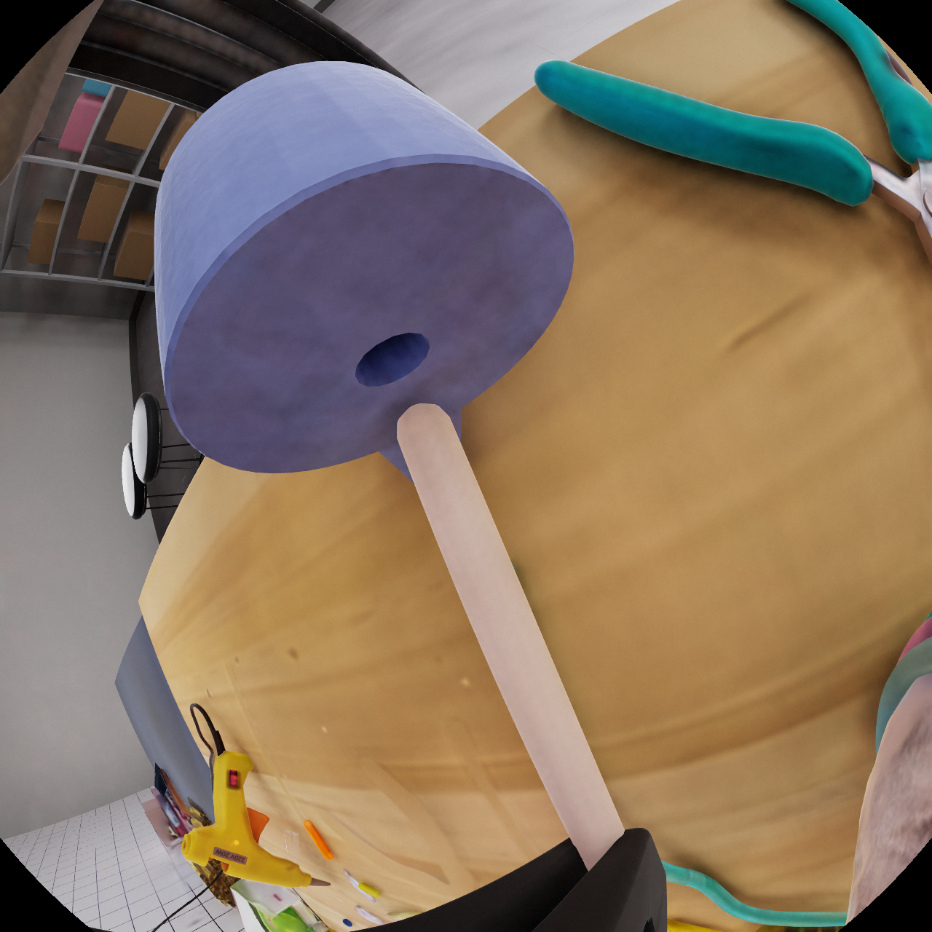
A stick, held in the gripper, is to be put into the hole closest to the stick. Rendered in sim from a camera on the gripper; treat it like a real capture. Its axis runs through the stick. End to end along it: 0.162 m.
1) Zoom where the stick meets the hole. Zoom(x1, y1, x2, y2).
zoom(270, 300, 630, 660)
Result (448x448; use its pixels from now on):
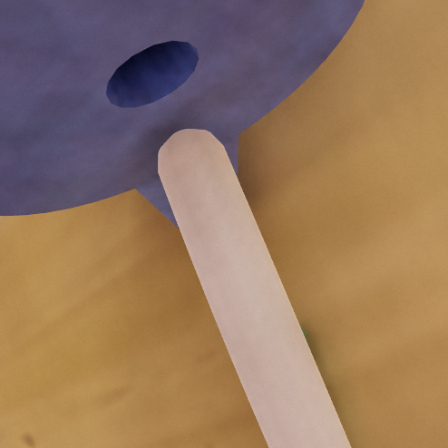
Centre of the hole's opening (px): (153, 76)
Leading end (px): (181, 135)
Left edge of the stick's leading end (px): (154, 146)
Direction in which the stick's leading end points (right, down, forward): [-0.39, -0.89, 0.23]
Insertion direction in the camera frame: [-0.48, -0.85, 0.24]
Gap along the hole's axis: 2.9 mm
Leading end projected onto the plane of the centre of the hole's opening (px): (170, 115)
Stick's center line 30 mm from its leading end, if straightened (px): (317, 382)
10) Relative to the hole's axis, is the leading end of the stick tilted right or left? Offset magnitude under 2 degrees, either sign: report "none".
Right
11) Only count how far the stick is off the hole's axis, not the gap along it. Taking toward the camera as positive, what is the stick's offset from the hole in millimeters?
-9.2 mm
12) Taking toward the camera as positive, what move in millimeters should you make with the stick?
9.2 mm
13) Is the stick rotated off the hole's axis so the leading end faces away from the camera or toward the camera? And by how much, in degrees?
Toward, 1 degree
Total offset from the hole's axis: 9.2 mm
